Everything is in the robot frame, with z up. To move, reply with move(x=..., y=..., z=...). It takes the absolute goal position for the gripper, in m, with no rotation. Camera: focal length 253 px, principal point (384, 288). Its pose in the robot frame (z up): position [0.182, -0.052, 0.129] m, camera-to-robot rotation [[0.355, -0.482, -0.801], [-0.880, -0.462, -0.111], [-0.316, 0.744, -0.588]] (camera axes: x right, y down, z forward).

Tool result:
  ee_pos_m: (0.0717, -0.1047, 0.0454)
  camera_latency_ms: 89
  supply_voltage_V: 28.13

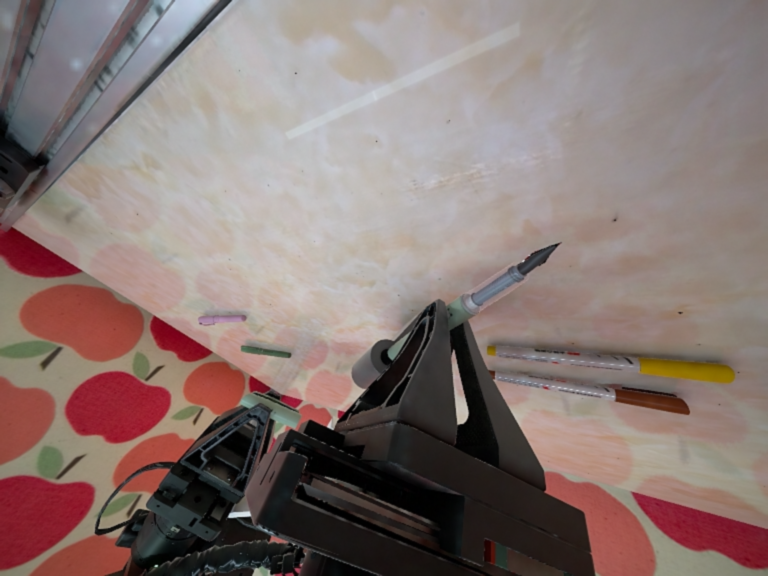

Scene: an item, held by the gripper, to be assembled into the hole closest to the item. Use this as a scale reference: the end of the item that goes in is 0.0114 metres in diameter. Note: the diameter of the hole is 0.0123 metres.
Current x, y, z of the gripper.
(0.0717, -0.1047, 0.0454)
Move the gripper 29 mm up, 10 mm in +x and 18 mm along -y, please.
move(x=0.0817, y=-0.1227, z=0.0744)
